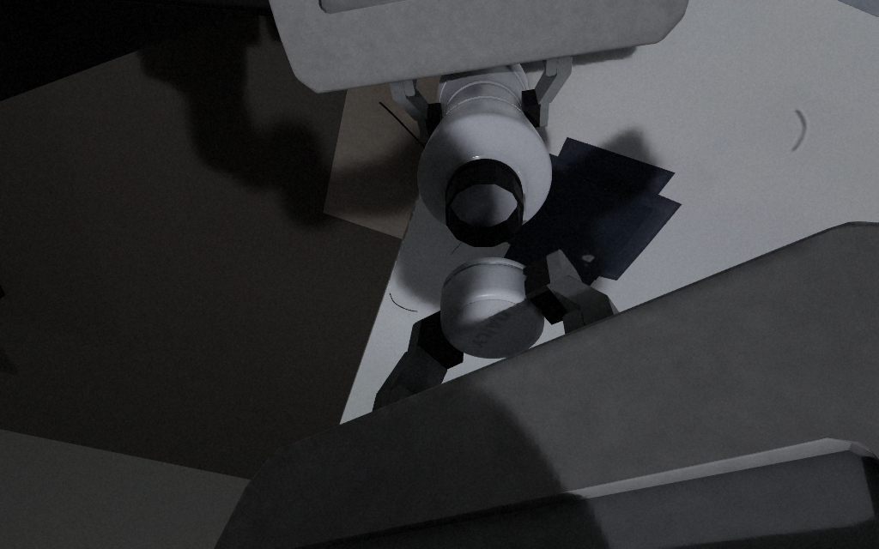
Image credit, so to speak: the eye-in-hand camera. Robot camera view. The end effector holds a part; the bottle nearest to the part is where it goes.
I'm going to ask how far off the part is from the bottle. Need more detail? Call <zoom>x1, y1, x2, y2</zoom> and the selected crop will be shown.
<zoom>390, 160, 610, 380</zoom>
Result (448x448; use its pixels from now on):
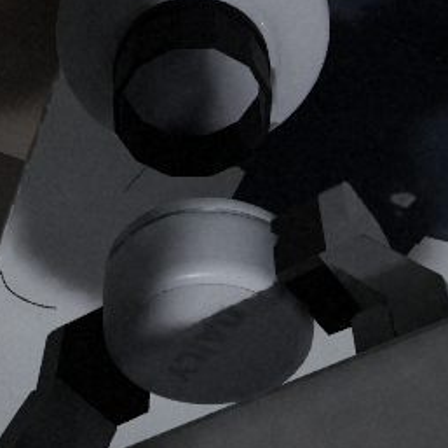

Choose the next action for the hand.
Move the part 2.1 mm left and 17.8 mm toward the camera. Then push it straight on.

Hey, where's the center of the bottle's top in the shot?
x=191, y=113

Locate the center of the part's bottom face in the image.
x=205, y=274

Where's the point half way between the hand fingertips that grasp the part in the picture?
x=206, y=278

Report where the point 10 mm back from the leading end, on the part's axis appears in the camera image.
x=206, y=311

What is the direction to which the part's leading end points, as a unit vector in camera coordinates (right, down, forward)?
[0.07, -0.66, 0.75]

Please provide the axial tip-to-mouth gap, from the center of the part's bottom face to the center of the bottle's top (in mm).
30.9

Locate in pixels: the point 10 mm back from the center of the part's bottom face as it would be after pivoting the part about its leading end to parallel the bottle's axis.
x=206, y=310

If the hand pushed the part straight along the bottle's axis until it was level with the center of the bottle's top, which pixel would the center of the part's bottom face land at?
x=202, y=179
